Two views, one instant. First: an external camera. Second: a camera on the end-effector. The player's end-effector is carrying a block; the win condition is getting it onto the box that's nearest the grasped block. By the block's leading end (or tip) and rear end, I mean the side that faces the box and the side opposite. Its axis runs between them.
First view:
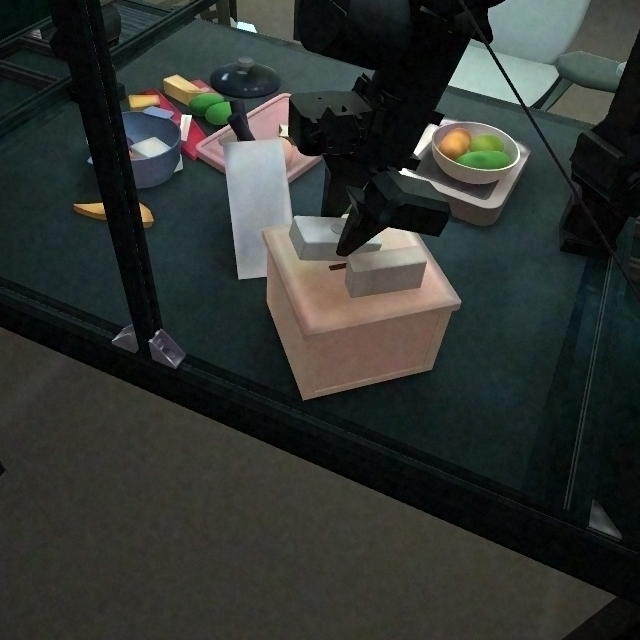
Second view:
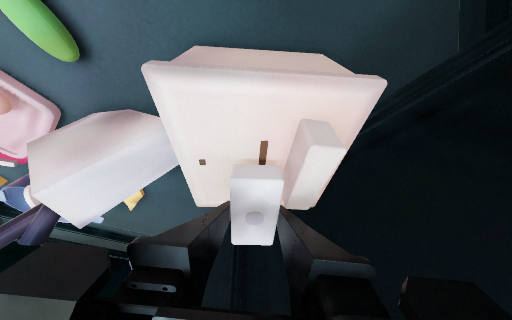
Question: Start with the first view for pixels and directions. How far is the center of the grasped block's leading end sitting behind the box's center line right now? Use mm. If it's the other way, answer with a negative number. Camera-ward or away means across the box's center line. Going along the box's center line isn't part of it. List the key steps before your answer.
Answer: The first view: leading end at (331, 248), box at (357, 262)
The second view: leading end at (254, 199), box at (260, 164)
Let g be the gap along the axis, d the offset away from the first view's camera, and s the offset to the right in the first view
s ≈ -26.8 mm
In the first view it looks 10.1 mm out along the axis: 0.74 g + 0.67 d + 0.02 s = 10.1
In the second view it looks 32.8 mm out along the axis: 0.71 g - 0.38 d - 0.59 s = 32.8
Solving: g = 20.4 mm, d = -6.6 mm
Final answer: -6.6
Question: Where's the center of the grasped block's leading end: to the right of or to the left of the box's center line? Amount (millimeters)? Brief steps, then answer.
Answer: Leading end at (331, 248), box at (357, 262)
Gap along the axis ≈ 20.3 mm
Pushed straight on, it lands at (329, 264)
Its miss has a component of 27.6 px to the left
Scale that way ≈ 1.03 px/mm
Offset = 27.6 / 1.03 = 26.8 mm
Final answer: Left, 26.8 mm
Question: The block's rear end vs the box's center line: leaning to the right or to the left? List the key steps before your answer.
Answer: Leading end at (331, 248)
20 mm back along its center line: (337, 231)
If it were straight, that would be at (333, 231)
The difference has a component of 4.4 px to the right
At about 1.09 px/mm, that's 4.4 / 1.09 = 4.0 mm
Its rear end leans asin(4.0 / 20) = 12° that way, so its leading end points to the left
Final answer: Right
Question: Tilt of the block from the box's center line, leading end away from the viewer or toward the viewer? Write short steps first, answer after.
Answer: If it were straight, the block would be seen about 49° from end-on
It's seen about 56° from end-on
Its rear end leans 56 - 49 = 7° away from the viewer, so its leading end points toward the viewer
Final answer: Toward
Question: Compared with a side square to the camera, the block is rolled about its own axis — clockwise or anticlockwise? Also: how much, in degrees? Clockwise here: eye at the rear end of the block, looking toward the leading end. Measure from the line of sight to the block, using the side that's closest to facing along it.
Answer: Anticlockwise, 32°
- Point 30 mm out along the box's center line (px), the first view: (361, 239)
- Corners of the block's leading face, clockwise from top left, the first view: (287, 233), (360, 236), (375, 262), (299, 261)
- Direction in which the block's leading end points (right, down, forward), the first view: [-0.28, 0.70, 0.65]
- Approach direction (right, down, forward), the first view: [-0.07, 0.67, 0.74]
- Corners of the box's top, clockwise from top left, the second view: (137, 63), (392, 78), (314, 207), (194, 207)
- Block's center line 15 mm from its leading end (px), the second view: (254, 211)
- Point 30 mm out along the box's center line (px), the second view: (262, 190)
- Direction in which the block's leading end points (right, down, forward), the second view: [-0.03, -0.50, 0.86]
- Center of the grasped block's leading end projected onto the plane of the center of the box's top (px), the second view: (253, 182)
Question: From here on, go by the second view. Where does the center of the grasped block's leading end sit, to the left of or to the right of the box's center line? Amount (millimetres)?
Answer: Left, 7.9 mm
